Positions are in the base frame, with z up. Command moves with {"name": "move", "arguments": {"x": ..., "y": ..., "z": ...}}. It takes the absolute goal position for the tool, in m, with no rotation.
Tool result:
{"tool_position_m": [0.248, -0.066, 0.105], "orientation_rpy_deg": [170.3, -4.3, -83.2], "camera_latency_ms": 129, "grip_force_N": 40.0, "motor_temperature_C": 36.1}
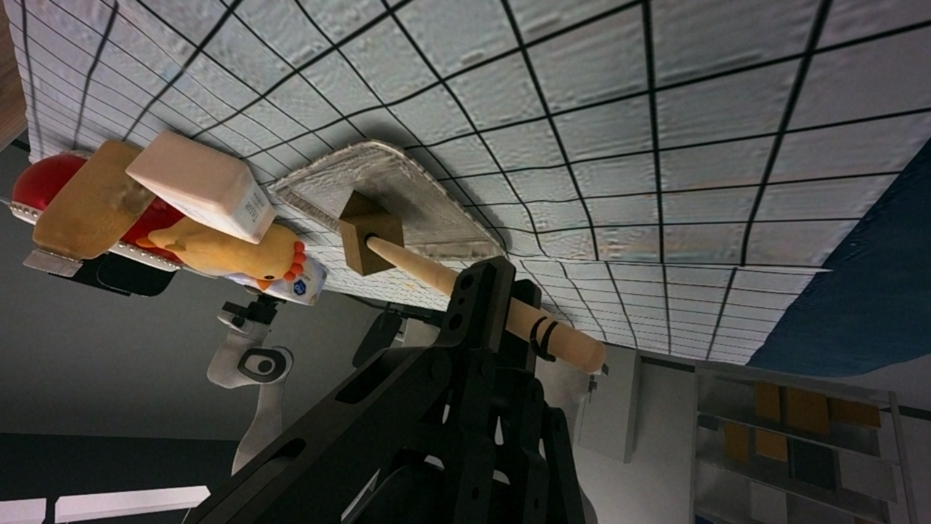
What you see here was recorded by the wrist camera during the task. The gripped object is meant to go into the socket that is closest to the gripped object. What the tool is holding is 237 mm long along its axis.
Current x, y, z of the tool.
[0.248, -0.066, 0.105]
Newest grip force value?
40.0 N
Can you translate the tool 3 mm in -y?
{"name": "move", "arguments": {"x": 0.248, "y": -0.069, "z": 0.105}}
